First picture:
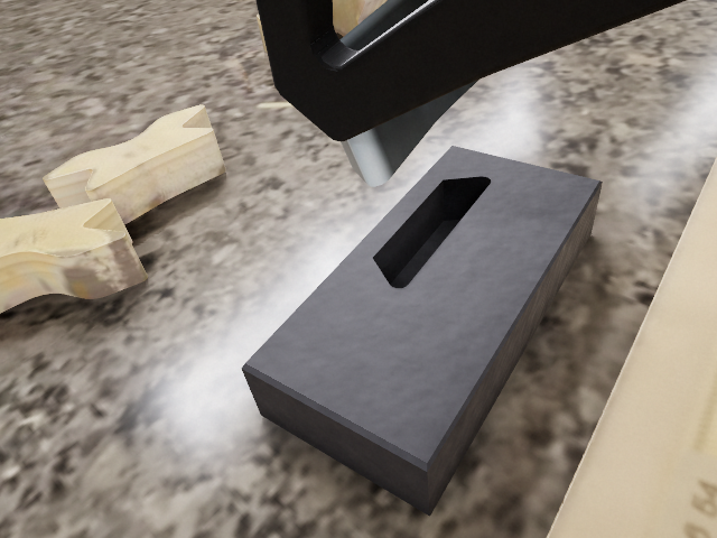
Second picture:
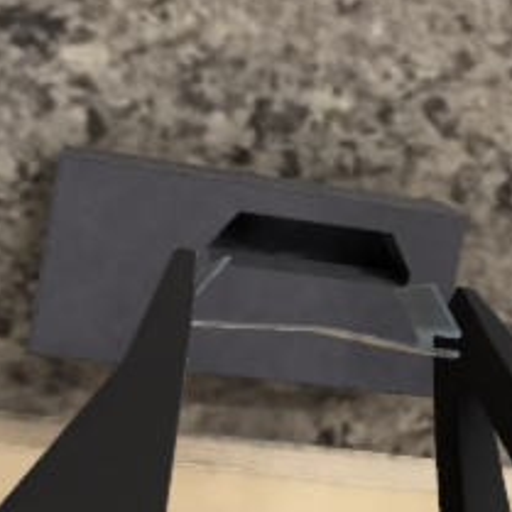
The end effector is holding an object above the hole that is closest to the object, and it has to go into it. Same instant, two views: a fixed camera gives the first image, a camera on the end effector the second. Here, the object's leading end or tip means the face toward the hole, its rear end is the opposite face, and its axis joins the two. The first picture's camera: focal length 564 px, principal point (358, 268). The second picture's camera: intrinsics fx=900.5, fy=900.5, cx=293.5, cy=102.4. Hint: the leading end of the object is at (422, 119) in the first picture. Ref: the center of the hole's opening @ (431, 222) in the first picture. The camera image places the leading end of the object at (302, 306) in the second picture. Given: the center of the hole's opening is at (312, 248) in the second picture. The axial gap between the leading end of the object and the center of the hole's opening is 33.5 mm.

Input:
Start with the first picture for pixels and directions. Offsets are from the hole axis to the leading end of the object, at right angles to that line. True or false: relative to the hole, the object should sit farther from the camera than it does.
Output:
True
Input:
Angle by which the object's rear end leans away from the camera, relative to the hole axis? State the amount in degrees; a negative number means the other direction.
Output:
7
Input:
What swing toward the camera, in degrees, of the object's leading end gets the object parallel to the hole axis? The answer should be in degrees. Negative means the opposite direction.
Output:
-7
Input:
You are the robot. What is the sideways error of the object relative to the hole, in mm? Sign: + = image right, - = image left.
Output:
-1 mm
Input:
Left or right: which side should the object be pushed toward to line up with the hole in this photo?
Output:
right
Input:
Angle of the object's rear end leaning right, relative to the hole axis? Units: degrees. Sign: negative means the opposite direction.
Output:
-16
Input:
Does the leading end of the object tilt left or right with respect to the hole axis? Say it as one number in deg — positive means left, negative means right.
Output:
-16
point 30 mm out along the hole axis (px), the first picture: (427, 113)
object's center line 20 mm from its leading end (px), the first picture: (386, 19)
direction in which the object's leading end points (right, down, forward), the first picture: [0.38, 0.75, 0.53]
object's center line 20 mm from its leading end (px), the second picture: (325, 305)
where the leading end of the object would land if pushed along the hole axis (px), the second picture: (274, 259)
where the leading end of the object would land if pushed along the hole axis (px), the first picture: (427, 246)
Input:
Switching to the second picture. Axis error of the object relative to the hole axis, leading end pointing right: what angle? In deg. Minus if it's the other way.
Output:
0
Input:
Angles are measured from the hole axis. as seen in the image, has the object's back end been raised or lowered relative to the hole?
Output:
it's been raised.
